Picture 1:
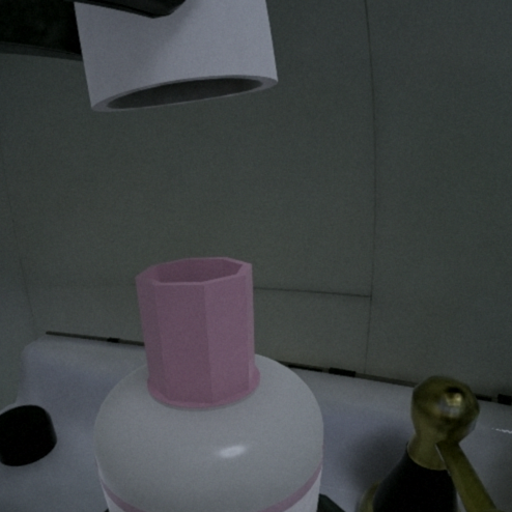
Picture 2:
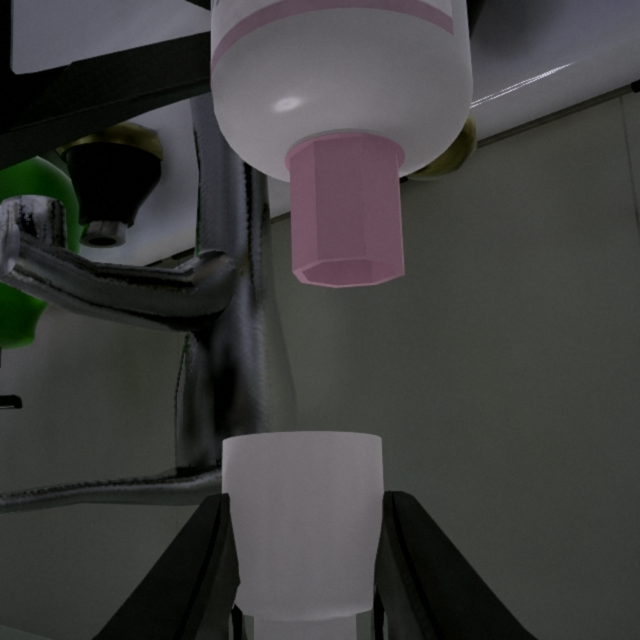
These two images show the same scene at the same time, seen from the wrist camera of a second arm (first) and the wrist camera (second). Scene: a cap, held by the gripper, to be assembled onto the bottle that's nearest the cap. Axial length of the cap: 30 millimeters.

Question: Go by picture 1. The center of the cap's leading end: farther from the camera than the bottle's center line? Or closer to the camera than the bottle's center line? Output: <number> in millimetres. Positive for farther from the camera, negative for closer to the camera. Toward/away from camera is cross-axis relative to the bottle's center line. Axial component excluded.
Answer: -8.5
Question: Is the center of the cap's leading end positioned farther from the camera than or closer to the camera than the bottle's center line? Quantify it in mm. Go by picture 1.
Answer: closer, 8.5 mm
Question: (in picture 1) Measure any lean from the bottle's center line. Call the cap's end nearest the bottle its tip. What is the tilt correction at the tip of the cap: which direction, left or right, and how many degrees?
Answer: Left, 4°
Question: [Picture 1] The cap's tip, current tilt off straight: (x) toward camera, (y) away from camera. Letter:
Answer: y
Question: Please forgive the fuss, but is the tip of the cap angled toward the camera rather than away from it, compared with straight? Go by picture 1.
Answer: No
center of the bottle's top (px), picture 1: [193, 269]
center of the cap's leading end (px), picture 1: [184, 93]
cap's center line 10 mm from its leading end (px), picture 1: [173, 24]
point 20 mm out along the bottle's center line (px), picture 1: [181, 143]
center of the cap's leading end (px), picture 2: [302, 440]
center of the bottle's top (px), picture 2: [349, 273]
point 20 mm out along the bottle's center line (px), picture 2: [355, 398]
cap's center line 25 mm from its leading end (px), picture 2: [305, 621]
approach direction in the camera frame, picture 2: [-0.04, -0.98, 0.21]
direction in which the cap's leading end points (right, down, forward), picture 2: [-0.02, -0.96, 0.28]
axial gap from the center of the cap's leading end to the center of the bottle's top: 26.3 mm
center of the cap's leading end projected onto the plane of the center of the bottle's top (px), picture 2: [297, 271]
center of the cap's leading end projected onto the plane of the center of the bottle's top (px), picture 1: [200, 283]
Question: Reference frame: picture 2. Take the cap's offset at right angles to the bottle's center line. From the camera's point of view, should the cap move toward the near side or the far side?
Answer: Toward the far side.
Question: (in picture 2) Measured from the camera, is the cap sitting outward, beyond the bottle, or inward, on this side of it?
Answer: Inward
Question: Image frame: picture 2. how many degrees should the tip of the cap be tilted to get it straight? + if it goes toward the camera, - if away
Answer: +4°
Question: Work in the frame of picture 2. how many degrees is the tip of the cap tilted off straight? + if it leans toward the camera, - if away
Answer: -4°
